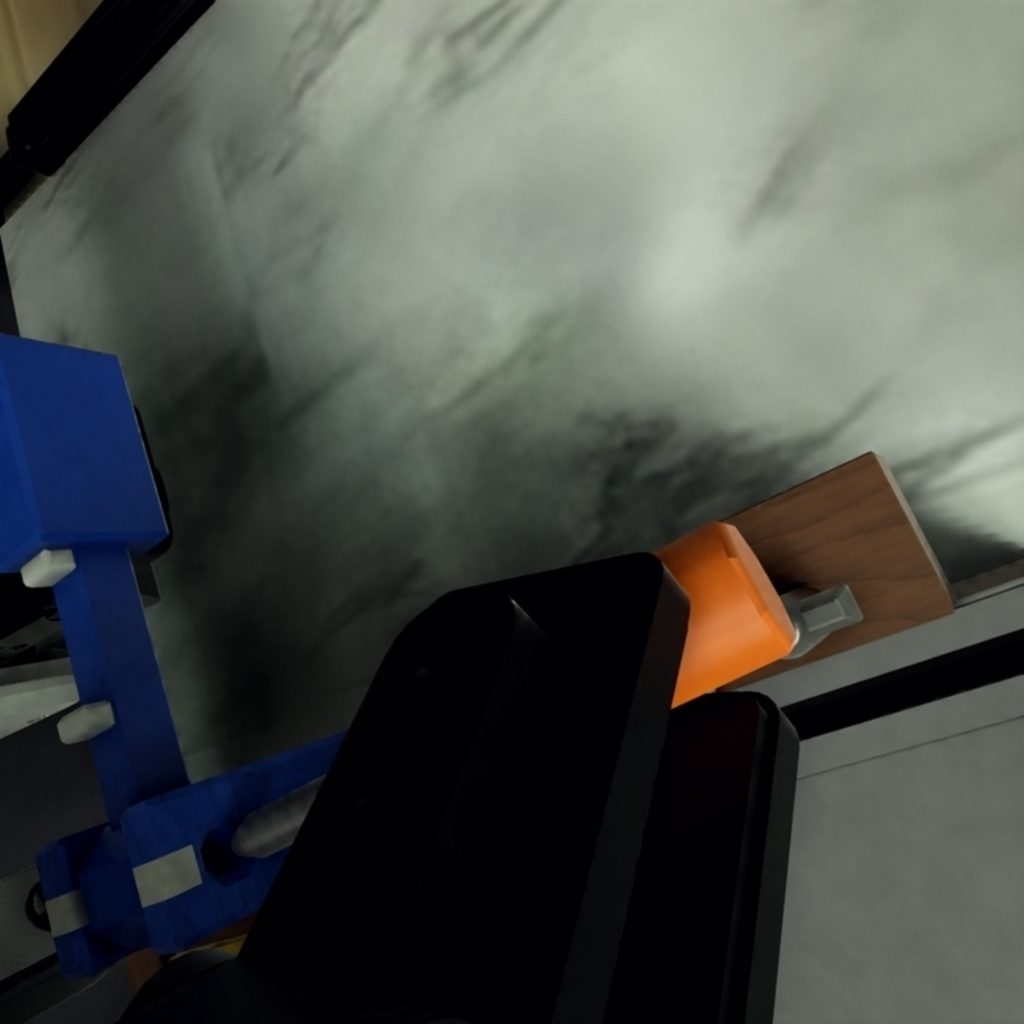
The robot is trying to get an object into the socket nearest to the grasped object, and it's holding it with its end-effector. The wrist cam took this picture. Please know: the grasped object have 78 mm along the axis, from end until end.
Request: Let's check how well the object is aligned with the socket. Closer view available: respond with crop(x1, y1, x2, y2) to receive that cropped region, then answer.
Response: crop(180, 790, 340, 950)
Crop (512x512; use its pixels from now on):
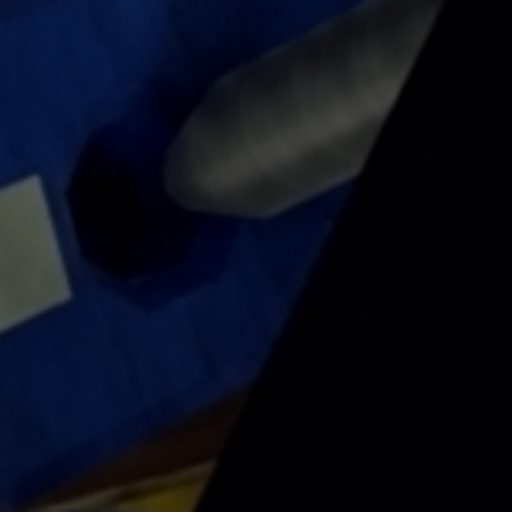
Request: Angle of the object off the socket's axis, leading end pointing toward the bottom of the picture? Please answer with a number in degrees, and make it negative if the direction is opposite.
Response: +5.3
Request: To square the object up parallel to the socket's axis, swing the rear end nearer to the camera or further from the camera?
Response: Nearer
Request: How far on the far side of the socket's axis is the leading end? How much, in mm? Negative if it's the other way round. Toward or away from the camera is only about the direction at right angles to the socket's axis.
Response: +0.2
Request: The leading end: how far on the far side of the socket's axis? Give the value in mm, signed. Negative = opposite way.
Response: +0.2
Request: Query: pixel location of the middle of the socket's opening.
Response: x=153, y=189
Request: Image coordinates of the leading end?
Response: x=186, y=176
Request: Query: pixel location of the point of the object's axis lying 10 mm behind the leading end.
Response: x=354, y=91
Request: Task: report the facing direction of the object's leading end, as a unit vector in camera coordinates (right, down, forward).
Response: [-0.81, 0.49, 0.33]
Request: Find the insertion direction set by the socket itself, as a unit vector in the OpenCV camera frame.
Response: [-0.78, 0.42, 0.47]
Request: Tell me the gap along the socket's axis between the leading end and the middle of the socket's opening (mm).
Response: 1.9 mm
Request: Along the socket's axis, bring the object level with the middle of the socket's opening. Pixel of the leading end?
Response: x=158, y=186
